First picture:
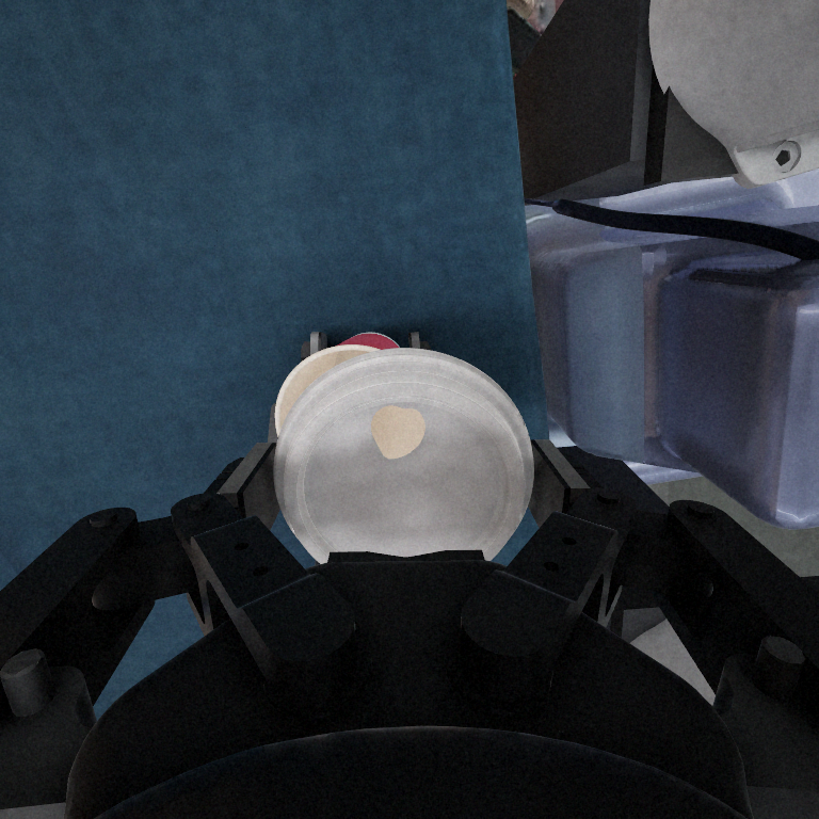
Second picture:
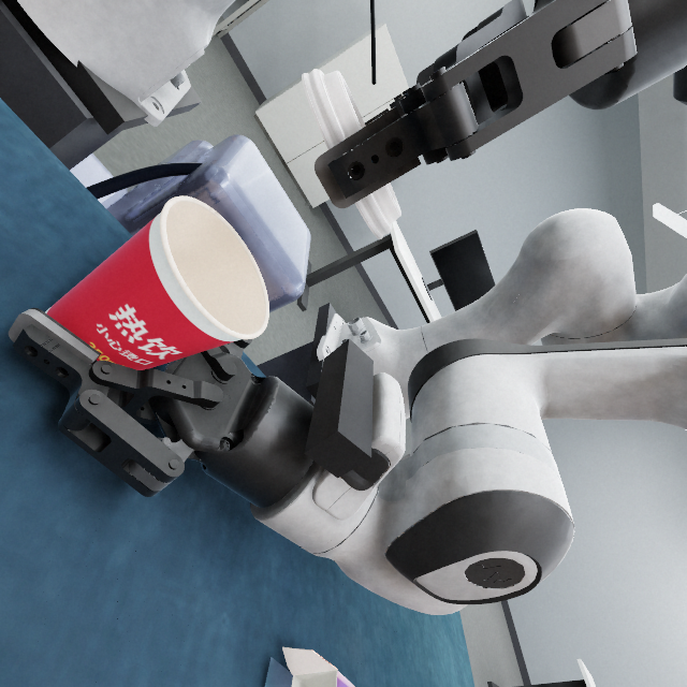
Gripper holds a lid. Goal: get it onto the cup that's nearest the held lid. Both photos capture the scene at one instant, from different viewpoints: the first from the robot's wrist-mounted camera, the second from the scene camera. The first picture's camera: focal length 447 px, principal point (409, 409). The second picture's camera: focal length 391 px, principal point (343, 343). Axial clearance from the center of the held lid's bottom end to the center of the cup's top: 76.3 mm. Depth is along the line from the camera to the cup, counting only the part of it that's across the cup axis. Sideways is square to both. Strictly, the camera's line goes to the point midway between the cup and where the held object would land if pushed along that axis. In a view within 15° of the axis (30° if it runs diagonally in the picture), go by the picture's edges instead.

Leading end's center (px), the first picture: (404, 473)
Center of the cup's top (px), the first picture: (354, 424)
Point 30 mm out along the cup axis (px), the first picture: (347, 450)
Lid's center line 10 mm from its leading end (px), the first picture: (404, 489)
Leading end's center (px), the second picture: (345, 162)
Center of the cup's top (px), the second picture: (224, 267)
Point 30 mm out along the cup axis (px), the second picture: (272, 241)
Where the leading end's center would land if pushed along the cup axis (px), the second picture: (225, 232)
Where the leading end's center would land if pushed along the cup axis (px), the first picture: (405, 399)
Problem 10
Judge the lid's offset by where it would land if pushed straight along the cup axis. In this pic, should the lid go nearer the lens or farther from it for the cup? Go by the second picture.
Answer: Nearer
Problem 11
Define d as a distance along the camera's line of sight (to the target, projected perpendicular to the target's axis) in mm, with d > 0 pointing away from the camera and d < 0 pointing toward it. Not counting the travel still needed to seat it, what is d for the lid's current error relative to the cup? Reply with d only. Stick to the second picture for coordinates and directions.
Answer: 23.6
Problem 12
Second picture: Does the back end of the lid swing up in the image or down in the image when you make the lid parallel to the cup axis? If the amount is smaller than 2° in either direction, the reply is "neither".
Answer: neither
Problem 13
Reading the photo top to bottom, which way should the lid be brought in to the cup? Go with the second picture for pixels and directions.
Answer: Toward the bottom
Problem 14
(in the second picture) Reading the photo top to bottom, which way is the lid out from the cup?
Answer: Toward the top
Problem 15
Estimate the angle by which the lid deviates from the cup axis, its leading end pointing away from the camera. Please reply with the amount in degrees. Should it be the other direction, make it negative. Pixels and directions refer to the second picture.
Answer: -1
